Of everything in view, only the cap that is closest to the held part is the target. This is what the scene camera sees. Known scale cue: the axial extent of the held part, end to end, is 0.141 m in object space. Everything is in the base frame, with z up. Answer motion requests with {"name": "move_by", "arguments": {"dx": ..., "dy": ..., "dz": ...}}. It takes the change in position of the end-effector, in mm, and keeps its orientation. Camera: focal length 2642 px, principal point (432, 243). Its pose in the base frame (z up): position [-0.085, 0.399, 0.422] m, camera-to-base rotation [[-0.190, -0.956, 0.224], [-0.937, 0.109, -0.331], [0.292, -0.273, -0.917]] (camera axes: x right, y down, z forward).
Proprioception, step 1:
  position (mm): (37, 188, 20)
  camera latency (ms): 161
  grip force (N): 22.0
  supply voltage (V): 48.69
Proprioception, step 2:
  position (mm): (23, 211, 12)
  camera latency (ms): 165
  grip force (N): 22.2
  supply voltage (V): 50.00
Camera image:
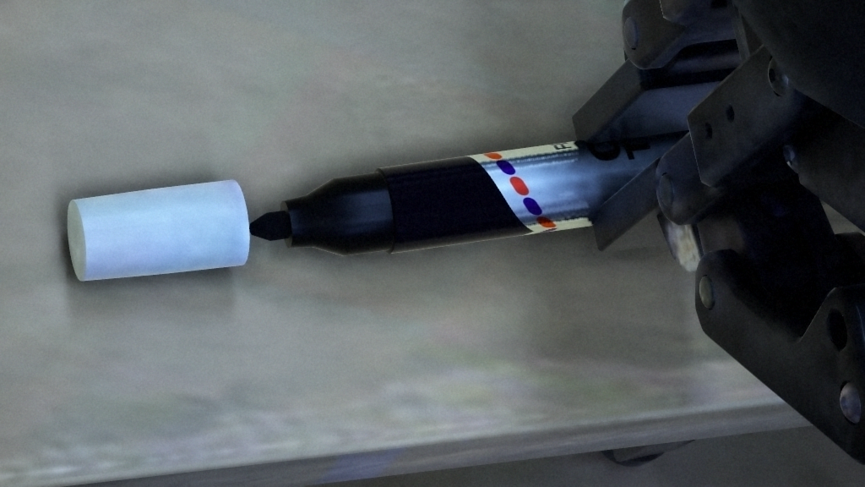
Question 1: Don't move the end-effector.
{"name": "move_by", "arguments": {"dx": 0, "dy": 0, "dz": 0}}

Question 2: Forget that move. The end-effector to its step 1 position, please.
{"name": "move_by", "arguments": {"dx": 14, "dy": -23, "dz": 8}}
